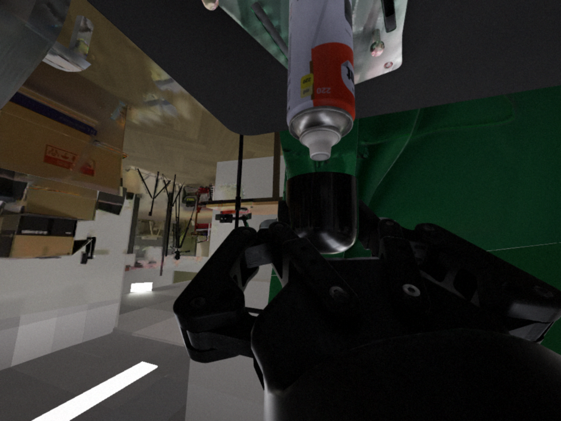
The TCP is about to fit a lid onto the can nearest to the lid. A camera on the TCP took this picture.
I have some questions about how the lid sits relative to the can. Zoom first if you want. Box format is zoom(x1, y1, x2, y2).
zoom(230, 120, 370, 260)
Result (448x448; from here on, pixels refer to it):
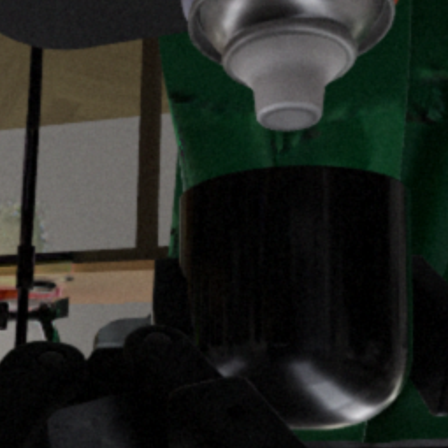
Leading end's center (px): (291,201)
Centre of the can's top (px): (288,119)
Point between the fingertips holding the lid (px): (281,285)
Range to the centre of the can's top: 17.3 cm
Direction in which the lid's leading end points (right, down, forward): [0.02, -0.99, 0.15]
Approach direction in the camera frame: [0.02, -0.99, 0.16]
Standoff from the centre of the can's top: 20.0 mm
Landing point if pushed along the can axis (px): (290,122)
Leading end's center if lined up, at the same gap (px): (289,199)
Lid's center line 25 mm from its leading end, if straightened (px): (291,305)
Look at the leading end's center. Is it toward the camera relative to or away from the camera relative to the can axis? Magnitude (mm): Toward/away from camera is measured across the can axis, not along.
1.5 mm away
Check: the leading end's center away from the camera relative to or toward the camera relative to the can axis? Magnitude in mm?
1.5 mm away
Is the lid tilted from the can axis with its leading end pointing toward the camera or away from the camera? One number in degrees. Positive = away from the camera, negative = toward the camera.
0
